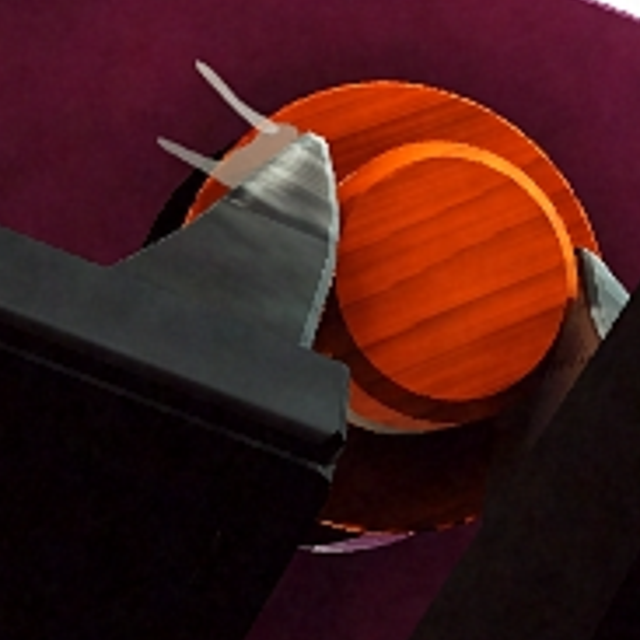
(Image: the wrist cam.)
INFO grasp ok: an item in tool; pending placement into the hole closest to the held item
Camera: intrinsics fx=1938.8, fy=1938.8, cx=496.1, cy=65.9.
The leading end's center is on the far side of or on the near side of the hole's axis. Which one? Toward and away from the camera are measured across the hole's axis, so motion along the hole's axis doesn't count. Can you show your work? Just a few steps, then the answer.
Leading end at (389, 306), hole at (340, 329)
Gap along the axis ≈ 10.1 mm
Pushed straight in, it lands at (348, 314)
Its miss has a component of 11.3 px to the far side
Scale that way ≈ 11.11 px/mm
Offset = 11.3 / 11.11 = 1.0 mm
=> Far side
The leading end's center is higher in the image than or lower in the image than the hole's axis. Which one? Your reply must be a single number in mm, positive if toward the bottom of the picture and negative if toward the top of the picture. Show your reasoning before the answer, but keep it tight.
Leading end at (389, 306), hole at (340, 329)
Gap along the axis ≈ 10.1 mm
Pushed straight in, it lands at (348, 314)
Its miss has a component of 13.4 px toward the top of the picture
Scale that way ≈ 11.78 px/mm
Offset = 13.4 / 11.78 = 1.1 mm
=> -1.1
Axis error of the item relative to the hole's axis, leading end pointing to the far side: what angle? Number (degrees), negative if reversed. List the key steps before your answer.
If it were straight, the item would be seen about 21° from end-on
It's seen about 19° from end-on
Its back end leans 21 - 19 = 2° to the near side, so its leading end points to the far side
=> 2
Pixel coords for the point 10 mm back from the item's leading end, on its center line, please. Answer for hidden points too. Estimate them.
(428, 288)
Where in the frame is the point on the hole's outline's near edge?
(128, 370)
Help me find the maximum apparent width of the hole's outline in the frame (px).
435
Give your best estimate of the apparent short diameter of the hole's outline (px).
408
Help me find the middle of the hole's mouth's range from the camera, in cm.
16.7 cm
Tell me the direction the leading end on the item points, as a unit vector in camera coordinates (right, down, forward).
[-0.34, 0.25, 0.91]
